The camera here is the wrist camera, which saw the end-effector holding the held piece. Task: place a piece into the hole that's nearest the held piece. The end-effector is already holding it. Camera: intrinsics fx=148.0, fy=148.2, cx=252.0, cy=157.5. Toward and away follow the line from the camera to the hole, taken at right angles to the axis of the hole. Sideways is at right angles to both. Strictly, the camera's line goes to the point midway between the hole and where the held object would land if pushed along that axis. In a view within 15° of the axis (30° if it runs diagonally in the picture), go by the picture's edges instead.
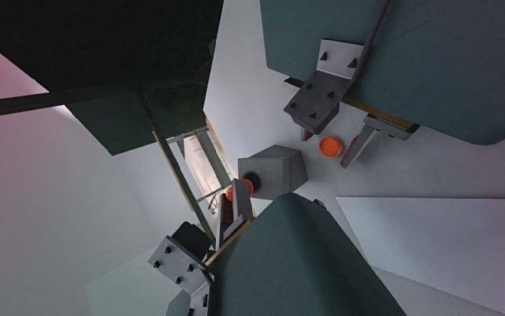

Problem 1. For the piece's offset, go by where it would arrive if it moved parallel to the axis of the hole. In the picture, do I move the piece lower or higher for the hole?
Move it higher in the picture.
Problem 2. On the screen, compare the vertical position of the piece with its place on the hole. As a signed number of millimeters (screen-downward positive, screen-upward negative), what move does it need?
-3 mm
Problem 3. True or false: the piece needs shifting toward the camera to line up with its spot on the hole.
True
